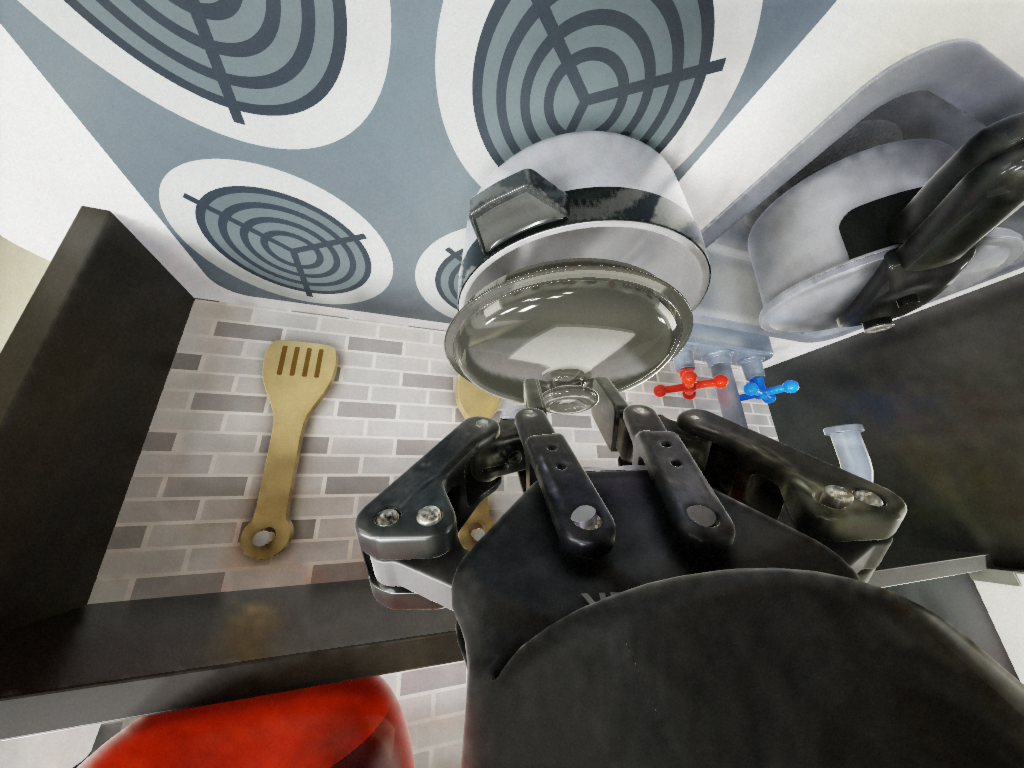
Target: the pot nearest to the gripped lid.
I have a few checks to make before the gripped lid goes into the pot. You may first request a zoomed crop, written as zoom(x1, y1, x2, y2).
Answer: zoom(320, 70, 800, 550)
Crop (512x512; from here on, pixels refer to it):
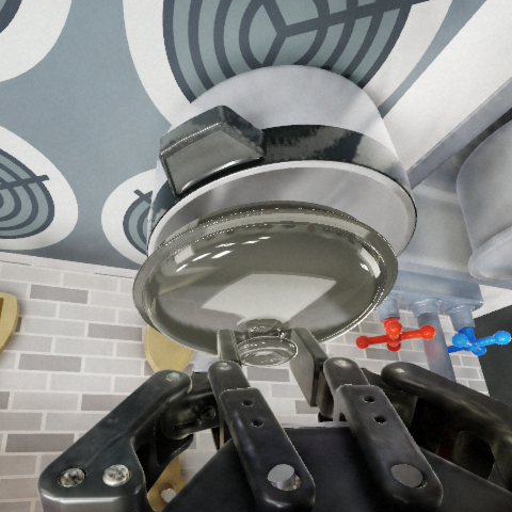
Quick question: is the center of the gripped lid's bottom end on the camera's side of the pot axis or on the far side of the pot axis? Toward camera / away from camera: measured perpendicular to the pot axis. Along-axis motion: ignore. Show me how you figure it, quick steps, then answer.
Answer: Leading end at (257, 285), pot at (273, 260)
Gap along the axis ≈ 10.0 mm
Pushed straight in, it lands at (256, 267)
Its miss has a component of 4.7 px away from the camera
Scale that way ≈ 1.01 px/mm
Offset = 4.7 / 1.01 = 4.7 mm
Answer: Far side
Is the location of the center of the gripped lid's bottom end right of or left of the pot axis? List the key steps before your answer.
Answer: Leading end at (257, 285), pot at (273, 260)
Gap along the axis ≈ 10.0 mm
Pushed straight in, it lands at (256, 267)
Its miss has a component of 18.2 px left
Scale that way ≈ 2.02 px/mm
Offset = 18.2 / 2.02 = 9.0 mm
Answer: Left
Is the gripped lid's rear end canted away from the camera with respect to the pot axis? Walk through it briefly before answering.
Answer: If it were straight, the gripped lid would be seen about 63° from end-on
It's seen about 58° from end-on
Its rear end leans 63 - 58 = 5° towards the camera, so its leading end points away from the camera
Answer: No
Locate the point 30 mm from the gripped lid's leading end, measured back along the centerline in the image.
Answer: (263, 339)
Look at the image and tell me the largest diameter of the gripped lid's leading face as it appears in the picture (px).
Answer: 236 px
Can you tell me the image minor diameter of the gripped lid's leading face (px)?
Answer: 130 px
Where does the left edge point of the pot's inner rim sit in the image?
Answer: (159, 275)
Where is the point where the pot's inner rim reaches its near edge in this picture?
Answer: (269, 171)
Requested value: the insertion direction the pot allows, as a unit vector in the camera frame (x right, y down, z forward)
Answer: [-0.03, -0.94, 0.34]
